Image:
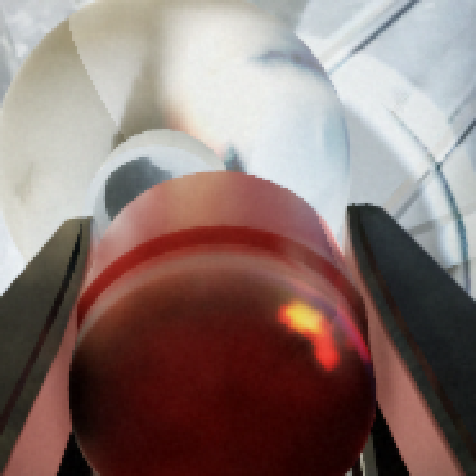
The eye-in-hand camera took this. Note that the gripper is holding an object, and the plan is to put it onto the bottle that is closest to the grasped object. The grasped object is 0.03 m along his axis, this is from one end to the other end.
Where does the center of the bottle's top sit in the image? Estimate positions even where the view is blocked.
[157, 218]
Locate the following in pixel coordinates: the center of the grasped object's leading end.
[219, 287]
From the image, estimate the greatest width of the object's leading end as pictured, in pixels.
252 px
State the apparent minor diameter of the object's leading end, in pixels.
229 px
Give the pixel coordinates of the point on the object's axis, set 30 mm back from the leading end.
[223, 418]
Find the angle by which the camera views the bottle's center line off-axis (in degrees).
14°
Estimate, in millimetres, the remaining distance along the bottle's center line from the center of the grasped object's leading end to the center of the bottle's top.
Unclear when looking along the axis: probably 25 to 39 mm. A side view would settle it.
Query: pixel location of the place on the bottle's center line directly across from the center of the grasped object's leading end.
[138, 291]
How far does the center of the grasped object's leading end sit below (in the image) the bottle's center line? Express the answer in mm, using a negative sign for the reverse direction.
-0.5
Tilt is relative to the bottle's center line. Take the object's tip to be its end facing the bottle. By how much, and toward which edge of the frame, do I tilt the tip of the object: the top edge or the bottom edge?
3° toward the bottom edge
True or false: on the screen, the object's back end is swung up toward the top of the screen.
False
